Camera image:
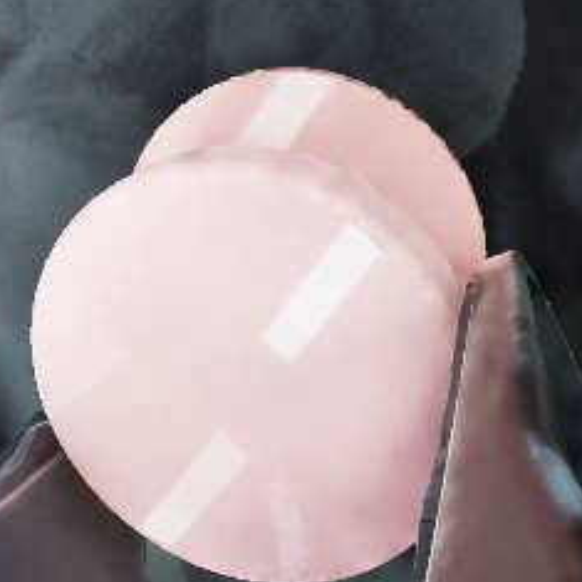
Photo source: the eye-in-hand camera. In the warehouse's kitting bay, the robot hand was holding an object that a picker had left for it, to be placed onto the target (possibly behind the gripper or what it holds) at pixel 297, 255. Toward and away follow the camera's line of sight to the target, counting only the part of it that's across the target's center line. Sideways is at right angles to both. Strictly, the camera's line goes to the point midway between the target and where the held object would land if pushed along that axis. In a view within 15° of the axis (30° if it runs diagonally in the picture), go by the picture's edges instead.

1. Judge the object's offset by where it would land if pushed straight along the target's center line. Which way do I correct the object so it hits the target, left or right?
left
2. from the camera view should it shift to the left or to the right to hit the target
to the left
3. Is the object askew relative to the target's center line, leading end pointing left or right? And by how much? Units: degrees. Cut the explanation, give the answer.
5° right
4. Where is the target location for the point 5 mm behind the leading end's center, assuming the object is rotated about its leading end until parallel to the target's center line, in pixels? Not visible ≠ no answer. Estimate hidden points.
(245, 388)
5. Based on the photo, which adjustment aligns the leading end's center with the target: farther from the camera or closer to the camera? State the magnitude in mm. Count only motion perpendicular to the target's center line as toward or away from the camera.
1.2 mm closer
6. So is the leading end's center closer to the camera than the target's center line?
No
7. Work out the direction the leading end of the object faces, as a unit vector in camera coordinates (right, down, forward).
[0.31, -0.34, 0.89]
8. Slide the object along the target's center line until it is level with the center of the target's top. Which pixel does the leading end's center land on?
(310, 272)
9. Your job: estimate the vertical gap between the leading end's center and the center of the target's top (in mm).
29.6
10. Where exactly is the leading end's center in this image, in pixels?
(256, 368)
